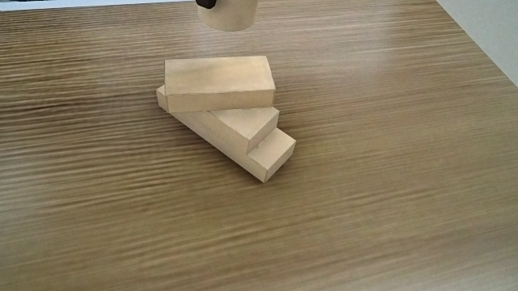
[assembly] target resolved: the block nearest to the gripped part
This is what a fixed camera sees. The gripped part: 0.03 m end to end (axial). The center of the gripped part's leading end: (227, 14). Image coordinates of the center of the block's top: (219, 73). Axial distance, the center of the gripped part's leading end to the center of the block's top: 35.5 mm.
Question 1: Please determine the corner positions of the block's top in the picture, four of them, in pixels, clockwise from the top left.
(163, 58), (267, 55), (276, 90), (164, 95)

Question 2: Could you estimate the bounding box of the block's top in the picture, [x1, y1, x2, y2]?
[163, 55, 276, 95]

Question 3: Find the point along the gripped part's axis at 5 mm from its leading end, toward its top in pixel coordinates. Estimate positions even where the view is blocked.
(227, 5)

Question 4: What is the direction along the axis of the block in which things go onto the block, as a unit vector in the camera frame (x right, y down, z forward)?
[-0.11, 0.60, 0.79]

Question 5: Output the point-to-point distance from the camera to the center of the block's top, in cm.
21.6 cm

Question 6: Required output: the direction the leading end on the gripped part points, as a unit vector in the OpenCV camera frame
[-0.10, 0.63, 0.77]

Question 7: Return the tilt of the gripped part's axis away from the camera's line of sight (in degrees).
58.7 degrees

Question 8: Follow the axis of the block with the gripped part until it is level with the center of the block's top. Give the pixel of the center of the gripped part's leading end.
(225, 69)

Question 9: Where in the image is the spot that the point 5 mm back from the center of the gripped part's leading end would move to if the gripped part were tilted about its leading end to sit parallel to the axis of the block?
(227, 5)

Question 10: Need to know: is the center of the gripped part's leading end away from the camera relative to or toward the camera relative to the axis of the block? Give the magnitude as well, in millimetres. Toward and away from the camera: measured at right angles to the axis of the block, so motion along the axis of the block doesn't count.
away, 4.1 mm

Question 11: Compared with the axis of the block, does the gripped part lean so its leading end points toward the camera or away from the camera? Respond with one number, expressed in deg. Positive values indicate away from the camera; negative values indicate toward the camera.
-2.2
